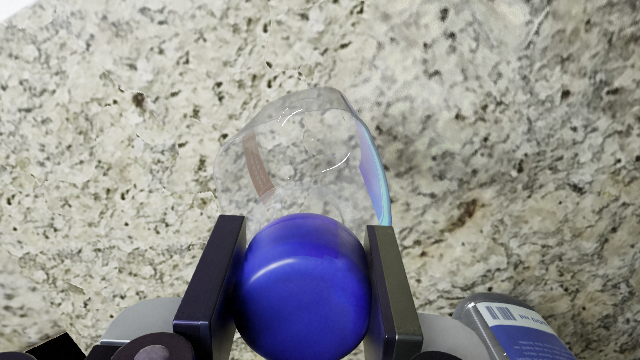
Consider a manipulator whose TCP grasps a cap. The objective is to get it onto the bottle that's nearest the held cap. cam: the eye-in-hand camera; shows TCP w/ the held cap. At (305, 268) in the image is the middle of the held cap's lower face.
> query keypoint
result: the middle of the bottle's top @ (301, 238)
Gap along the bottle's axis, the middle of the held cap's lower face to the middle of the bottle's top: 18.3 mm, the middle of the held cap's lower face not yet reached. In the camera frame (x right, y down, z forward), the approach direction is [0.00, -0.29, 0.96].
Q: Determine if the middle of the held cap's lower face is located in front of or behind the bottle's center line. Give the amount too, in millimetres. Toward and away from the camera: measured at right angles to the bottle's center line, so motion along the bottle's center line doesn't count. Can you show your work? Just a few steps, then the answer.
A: Leading end at (305, 268), bottle at (301, 238)
Gap along the axis ≈ 18.3 mm
Pushed straight on, it lands at (307, 237)
Its miss has a component of 0.9 px toward the viewer
Scale that way ≈ 3.15 px/mm
Offset = 0.9 / 3.15 = 0.3 mm
So: 0.3 mm in front
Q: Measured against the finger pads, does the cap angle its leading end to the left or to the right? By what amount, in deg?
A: 0°
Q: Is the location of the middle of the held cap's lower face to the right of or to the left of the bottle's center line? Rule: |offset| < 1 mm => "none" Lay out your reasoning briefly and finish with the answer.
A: Leading end at (305, 268), bottle at (301, 238)
Gap along the axis ≈ 18.3 mm
Pushed straight on, it lands at (307, 237)
Its miss has a component of 6.4 px to the right
Scale that way ≈ 3.45 px/mm
Offset = 6.4 / 3.45 = 1.9 mm
So: Right
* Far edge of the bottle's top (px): (297, 283)
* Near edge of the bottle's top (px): (304, 188)
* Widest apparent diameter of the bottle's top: 103 px
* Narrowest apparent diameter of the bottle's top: 94 px
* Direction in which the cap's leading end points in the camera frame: [0.01, -0.33, 0.95]
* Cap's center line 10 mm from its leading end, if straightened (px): (304, 291)
